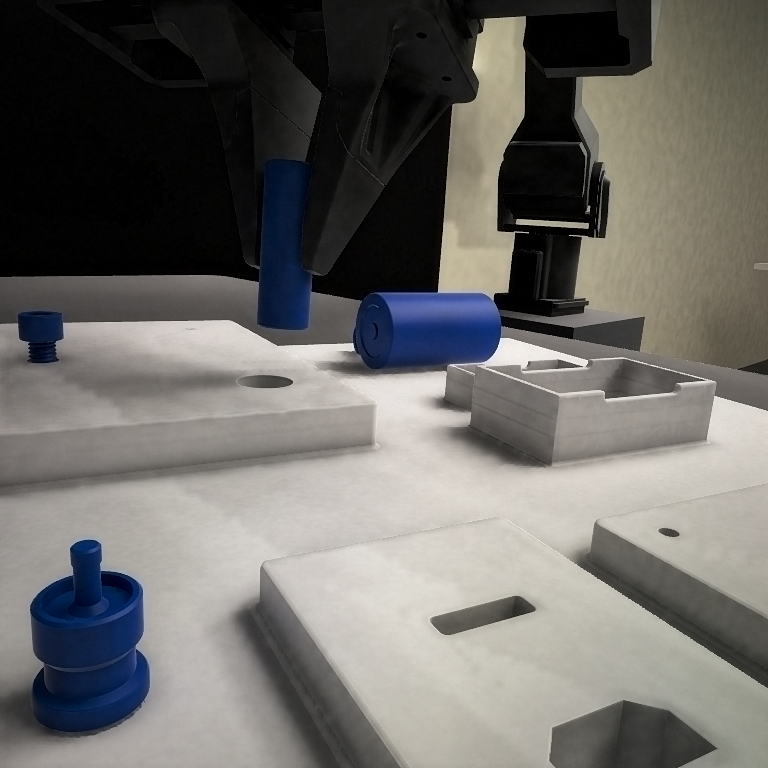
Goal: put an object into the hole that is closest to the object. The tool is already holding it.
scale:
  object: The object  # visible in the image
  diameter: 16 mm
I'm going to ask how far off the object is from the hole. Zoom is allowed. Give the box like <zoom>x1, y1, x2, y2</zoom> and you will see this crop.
<zoom>110, 100, 460, 450</zoom>
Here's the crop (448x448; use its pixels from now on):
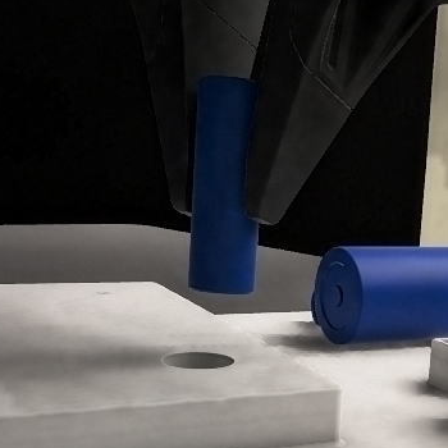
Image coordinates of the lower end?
(221, 290)
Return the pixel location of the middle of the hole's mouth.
(198, 359)
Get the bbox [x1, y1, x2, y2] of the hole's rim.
[162, 351, 233, 368]
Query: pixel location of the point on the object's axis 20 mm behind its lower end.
(226, 207)
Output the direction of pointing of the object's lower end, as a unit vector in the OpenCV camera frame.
[-0.08, 0.98, 0.17]
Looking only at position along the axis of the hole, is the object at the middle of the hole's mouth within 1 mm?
No
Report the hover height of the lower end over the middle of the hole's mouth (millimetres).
15.4
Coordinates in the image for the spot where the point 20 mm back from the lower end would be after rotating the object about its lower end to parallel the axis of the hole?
(223, 207)
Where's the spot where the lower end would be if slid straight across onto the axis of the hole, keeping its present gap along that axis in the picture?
(199, 295)
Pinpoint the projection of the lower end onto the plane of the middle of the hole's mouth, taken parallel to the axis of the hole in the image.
(219, 352)
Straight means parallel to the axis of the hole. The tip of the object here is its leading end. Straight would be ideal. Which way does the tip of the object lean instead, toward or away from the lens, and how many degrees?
Toward the lens, 3.7°
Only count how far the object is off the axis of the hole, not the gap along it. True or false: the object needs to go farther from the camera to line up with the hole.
False
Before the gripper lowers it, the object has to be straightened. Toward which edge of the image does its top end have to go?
Left
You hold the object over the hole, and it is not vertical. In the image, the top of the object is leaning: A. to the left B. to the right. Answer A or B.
B
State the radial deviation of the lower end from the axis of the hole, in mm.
9.8
